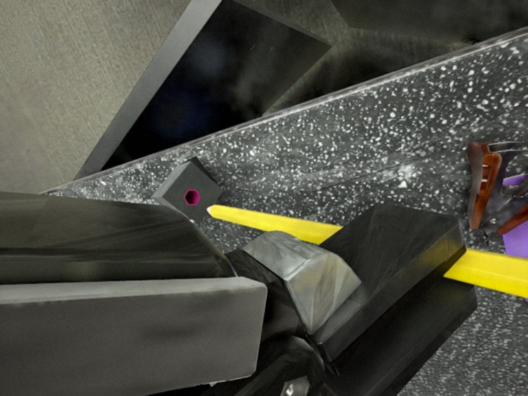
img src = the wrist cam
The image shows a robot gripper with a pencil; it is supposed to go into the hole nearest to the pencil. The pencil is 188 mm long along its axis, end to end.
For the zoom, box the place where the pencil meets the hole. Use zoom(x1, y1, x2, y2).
zoom(140, 150, 240, 250)
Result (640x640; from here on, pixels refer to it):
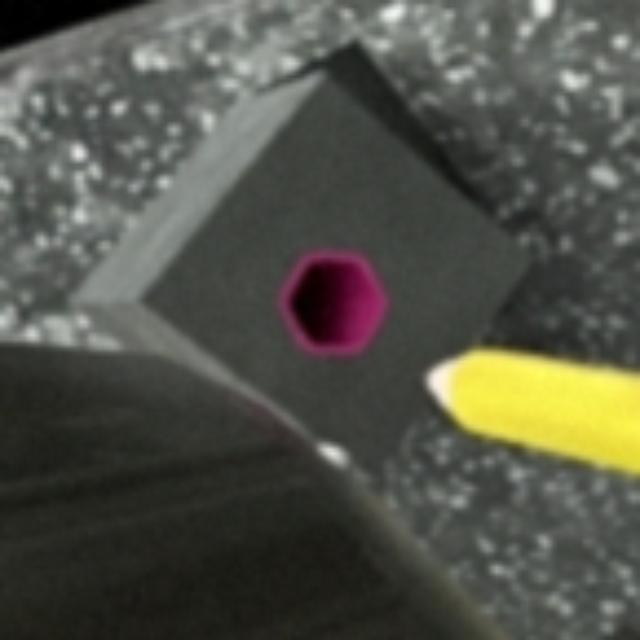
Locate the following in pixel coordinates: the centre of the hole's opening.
(334, 303)
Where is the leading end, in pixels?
(422, 376)
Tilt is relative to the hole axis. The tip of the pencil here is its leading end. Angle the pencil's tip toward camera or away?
away
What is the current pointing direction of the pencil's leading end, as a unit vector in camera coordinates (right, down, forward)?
[-0.58, -0.06, 0.81]
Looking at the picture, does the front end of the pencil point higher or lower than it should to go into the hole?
higher
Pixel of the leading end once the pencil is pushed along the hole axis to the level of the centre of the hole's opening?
(315, 372)
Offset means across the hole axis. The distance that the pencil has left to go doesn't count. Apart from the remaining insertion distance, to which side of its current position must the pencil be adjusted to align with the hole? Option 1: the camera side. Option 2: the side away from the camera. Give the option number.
2
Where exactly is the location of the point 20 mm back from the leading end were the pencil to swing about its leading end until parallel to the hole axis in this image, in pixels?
(522, 380)
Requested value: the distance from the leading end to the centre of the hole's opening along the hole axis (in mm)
27.1
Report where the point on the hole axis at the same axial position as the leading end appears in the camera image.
(442, 297)
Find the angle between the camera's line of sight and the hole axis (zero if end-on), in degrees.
20
